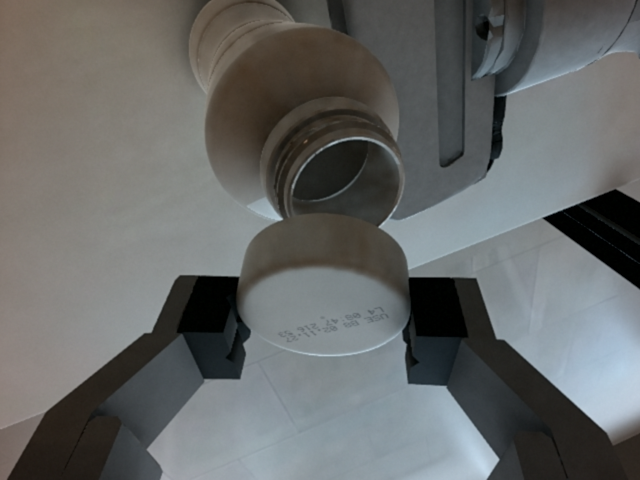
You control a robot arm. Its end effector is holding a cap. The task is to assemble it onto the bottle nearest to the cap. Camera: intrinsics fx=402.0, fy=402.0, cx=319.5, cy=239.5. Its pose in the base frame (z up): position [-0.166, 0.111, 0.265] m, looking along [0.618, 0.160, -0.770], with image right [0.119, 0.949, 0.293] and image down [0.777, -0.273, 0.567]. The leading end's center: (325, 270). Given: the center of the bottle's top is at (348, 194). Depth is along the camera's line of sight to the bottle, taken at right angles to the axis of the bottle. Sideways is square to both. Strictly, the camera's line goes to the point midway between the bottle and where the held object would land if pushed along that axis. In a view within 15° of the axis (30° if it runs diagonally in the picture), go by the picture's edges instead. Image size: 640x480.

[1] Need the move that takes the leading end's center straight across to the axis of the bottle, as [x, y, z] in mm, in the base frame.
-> [-8.6, 12.5, 0.0]
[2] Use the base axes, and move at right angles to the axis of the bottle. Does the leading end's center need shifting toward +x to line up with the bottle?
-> no
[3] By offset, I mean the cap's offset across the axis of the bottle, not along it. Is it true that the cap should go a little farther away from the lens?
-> No
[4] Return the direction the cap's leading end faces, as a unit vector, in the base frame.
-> [-0.14, 0.36, -0.92]
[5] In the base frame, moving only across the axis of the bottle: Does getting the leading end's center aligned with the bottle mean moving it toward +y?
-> yes
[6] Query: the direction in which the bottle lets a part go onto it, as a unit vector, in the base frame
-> [0.00, 0.00, -1.00]
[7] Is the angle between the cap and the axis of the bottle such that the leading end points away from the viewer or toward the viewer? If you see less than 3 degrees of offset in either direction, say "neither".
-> neither
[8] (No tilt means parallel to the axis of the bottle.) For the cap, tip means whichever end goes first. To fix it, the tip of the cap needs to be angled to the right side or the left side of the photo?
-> It needs to be angled to the left side.
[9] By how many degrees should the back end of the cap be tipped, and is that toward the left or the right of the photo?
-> 23°, toward the right.
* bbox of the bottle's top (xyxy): [286, 133, 405, 246]
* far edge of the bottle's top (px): (369, 236)
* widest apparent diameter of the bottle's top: 128 px
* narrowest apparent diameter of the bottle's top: 103 px
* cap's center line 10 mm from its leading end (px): (323, 306)
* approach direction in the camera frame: [-0.29, -0.57, 0.77]
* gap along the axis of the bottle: 16.1 mm
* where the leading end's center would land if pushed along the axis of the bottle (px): (307, 233)
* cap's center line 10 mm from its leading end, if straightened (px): (339, 299)
